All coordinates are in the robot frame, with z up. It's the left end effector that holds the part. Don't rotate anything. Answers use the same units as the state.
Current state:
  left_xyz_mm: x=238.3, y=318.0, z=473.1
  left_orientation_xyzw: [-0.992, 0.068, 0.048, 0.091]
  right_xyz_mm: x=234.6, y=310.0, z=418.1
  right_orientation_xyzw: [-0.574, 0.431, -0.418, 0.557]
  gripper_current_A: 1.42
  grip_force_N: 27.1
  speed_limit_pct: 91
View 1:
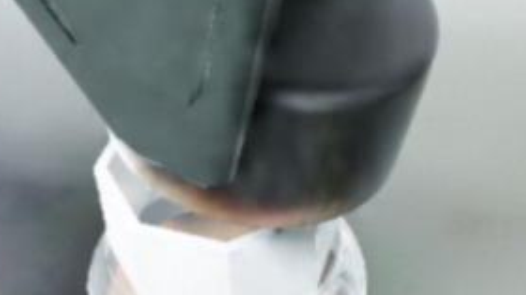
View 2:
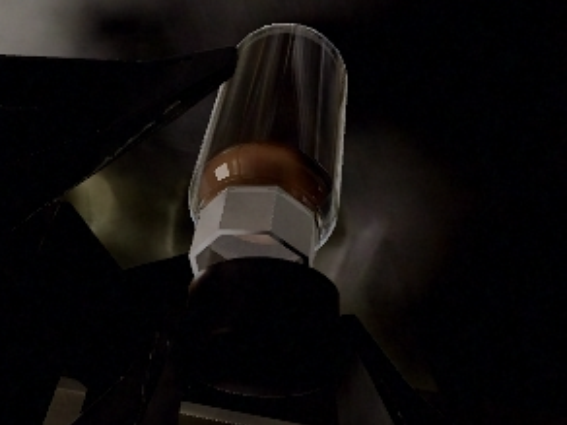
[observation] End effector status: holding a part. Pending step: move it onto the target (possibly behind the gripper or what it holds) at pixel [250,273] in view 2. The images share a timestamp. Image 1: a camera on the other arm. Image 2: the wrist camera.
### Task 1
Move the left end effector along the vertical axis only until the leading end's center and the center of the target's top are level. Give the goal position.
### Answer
x=238.3, y=318.0, z=468.6

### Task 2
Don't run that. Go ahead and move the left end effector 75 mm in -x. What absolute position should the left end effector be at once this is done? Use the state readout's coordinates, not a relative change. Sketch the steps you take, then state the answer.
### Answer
Now at x=238.3, y=318.0, z=473.1
Move by x=-75.0, y=0.0, z=0.0
x: 238.3 - 75.0 = 163.3
y: 318.0 + 0.0 = 318.0
z: 473.1 + 0.0 = 473.1
Answer: x=163.3, y=318.0, z=473.1
